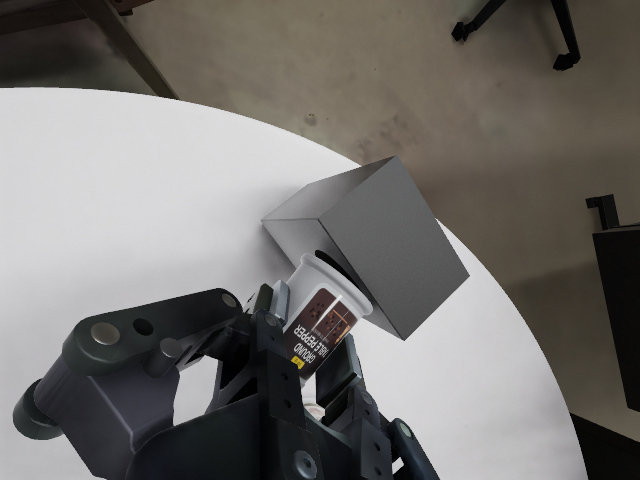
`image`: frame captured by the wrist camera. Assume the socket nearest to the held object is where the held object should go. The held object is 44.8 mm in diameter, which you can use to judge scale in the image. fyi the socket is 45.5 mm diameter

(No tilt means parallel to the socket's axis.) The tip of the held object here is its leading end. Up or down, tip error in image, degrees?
Up 9°

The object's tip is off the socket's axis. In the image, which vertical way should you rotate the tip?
Down

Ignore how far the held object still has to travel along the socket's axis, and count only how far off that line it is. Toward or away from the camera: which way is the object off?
Toward the camera

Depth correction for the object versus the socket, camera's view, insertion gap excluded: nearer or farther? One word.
farther
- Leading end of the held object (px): (338, 281)
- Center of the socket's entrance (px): (341, 281)
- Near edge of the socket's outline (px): (349, 275)
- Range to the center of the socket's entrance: 19.7 cm
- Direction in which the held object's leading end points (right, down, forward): [0.64, -0.74, 0.21]
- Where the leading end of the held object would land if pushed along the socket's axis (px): (345, 275)
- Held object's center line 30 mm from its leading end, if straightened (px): (293, 320)
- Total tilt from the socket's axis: 10 degrees
